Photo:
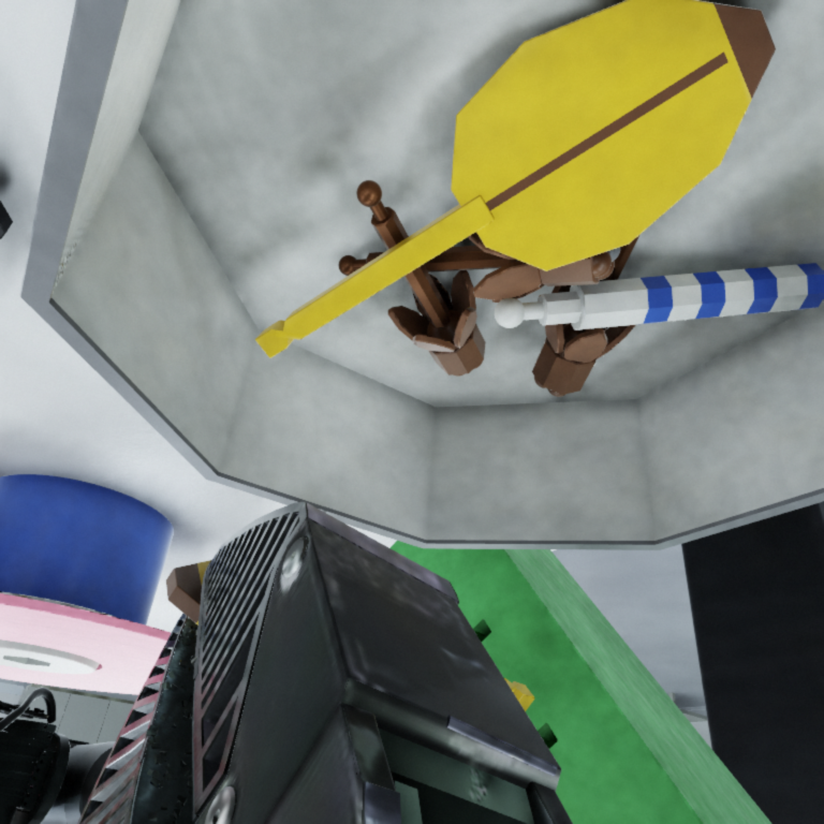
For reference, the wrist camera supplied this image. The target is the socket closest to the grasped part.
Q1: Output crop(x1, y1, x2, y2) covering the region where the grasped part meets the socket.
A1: crop(470, 620, 630, 780)
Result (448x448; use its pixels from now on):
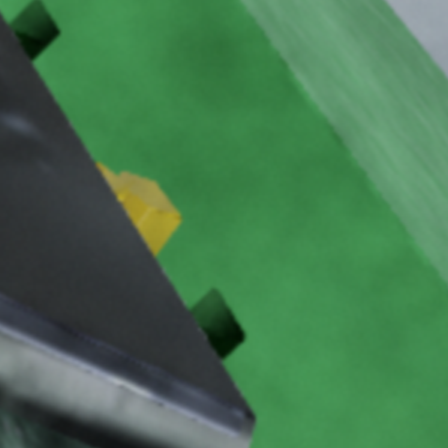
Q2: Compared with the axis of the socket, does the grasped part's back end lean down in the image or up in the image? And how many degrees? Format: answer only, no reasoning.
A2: 0 degrees
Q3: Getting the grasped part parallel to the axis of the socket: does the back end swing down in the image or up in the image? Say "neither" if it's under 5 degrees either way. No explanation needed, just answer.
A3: neither
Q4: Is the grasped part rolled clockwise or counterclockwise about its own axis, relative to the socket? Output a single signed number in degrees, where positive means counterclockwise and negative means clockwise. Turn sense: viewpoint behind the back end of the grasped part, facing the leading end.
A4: +8
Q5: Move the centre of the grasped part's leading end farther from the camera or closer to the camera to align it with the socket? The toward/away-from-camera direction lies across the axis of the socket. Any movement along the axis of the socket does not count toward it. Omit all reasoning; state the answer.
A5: Farther
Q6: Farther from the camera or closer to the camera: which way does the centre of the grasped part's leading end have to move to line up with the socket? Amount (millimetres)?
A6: Farther, 2 mm
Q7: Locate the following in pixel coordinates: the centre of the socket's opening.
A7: (210, 330)
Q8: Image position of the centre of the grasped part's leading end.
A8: (154, 220)
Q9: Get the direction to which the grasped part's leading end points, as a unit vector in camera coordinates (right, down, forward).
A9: [0.73, 0.44, 0.52]
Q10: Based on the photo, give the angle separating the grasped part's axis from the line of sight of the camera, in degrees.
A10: 40 degrees
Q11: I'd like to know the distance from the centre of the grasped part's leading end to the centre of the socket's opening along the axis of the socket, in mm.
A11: 15 mm
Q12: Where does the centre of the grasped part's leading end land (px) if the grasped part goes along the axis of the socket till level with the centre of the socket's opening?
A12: (239, 248)
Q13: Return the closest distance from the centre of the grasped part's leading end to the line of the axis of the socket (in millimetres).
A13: 8 mm
